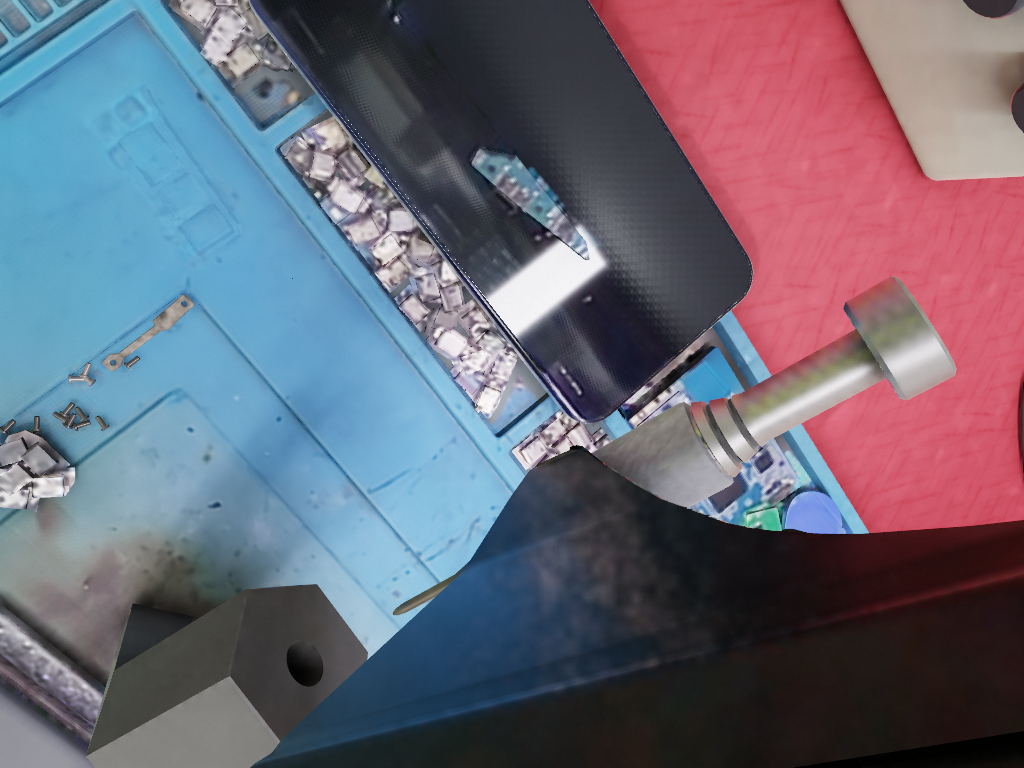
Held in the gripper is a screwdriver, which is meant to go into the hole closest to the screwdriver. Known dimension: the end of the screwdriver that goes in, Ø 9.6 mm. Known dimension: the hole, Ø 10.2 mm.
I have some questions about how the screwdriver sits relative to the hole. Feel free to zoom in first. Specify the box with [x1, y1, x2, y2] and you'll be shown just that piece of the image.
[150, 448, 470, 768]
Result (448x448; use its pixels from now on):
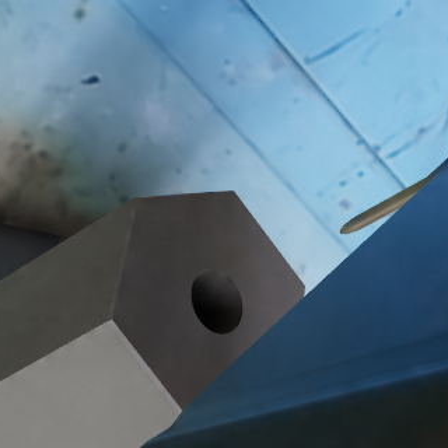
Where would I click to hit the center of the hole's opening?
(217, 301)
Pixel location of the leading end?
(341, 232)
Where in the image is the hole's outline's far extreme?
(238, 289)
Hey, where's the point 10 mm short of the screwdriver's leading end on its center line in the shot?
(395, 202)
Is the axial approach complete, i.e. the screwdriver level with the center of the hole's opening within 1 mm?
no
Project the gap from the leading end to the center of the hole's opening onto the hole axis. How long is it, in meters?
0.031 m
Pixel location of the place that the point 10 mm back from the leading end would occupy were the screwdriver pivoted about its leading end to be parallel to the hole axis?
(392, 204)
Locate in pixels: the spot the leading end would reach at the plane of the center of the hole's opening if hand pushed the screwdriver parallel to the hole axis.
(195, 310)
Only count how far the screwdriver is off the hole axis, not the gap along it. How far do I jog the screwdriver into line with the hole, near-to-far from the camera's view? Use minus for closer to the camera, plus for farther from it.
+5 mm
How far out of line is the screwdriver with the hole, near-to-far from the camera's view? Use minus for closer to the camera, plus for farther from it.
-5 mm
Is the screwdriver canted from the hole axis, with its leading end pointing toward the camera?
yes
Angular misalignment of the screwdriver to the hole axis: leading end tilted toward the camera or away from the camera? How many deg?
5° toward
